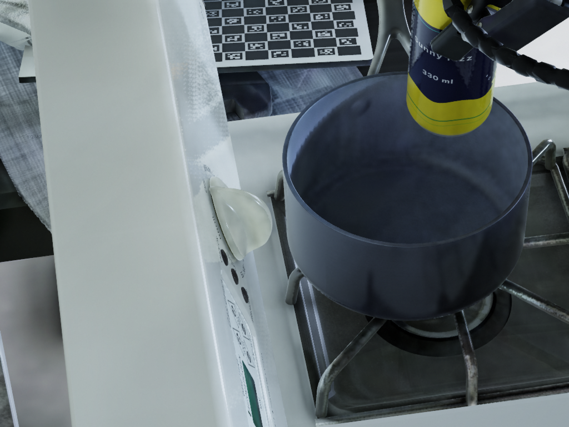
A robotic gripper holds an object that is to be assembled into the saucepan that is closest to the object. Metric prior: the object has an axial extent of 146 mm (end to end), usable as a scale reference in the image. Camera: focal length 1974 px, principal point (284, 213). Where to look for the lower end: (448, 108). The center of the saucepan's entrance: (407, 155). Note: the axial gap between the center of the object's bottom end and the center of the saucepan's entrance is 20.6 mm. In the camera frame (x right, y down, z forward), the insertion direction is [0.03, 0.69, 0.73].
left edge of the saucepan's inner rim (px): (286, 151)
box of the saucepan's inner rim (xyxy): [287, 74, 527, 243]
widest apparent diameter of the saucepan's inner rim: 240 px
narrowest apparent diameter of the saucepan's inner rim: 169 px
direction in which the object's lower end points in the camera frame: [0.01, 0.58, 0.81]
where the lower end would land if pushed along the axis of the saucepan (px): (447, 131)
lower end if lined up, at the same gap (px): (407, 133)
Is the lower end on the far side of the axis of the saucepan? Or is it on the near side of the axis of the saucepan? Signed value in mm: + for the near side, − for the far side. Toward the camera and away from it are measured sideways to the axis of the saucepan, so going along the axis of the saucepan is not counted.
-25
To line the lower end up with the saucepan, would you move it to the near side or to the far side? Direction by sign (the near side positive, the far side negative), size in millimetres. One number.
25
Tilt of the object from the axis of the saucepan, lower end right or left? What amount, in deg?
left, 2°
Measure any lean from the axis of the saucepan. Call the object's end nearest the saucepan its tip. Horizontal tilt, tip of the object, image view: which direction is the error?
Left
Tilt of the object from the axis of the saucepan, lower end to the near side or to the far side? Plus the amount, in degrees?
far side, 8°
